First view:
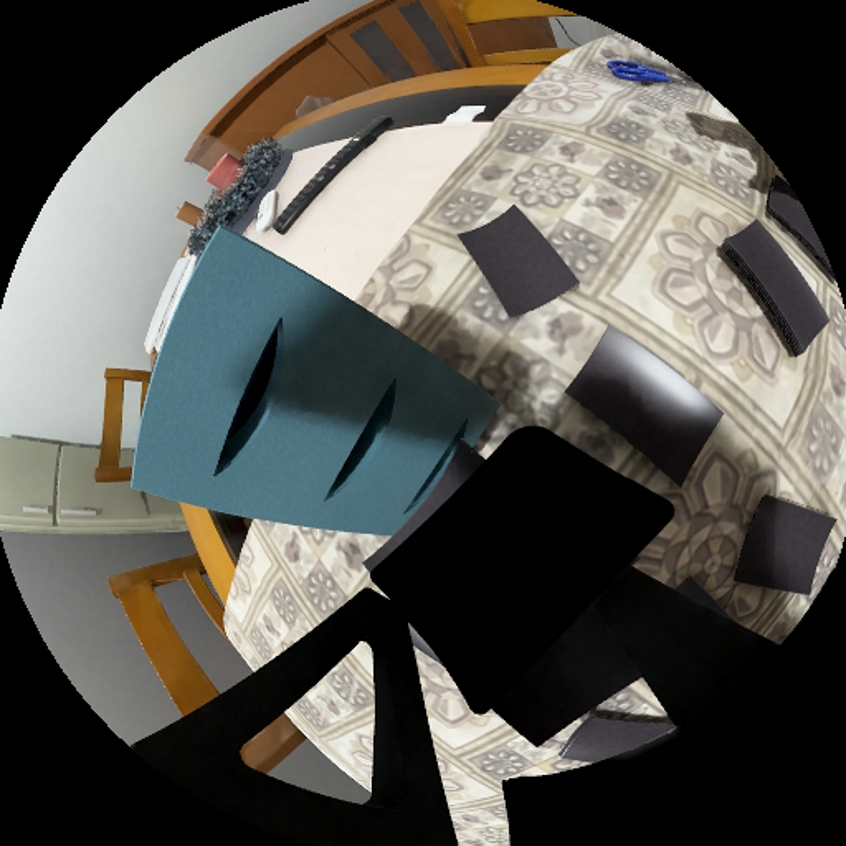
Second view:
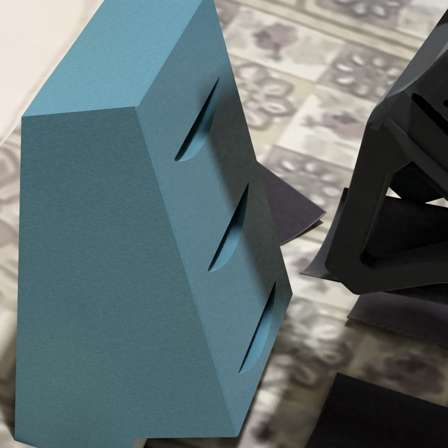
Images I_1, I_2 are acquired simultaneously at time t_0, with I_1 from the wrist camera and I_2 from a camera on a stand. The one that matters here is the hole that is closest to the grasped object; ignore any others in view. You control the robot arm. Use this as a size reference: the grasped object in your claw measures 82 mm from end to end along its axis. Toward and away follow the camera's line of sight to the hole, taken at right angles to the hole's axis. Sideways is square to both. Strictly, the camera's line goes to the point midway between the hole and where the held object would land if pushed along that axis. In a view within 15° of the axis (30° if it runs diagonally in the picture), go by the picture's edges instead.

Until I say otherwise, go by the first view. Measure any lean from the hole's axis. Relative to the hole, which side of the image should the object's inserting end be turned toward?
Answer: Right

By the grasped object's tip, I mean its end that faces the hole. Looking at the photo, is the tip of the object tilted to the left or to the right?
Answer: To the left.

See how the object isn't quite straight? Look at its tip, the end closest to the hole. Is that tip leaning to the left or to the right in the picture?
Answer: Left

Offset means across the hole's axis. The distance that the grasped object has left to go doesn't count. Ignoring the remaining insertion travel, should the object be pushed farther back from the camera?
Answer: No.

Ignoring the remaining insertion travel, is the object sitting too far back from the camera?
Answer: Yes.

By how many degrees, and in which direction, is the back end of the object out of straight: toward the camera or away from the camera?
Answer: 14.8°, away from the camera

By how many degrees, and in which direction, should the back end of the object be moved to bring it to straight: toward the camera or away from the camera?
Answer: 14.8°, toward the camera

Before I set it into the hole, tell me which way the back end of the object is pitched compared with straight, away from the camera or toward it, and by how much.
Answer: Away from the camera by 14.8°
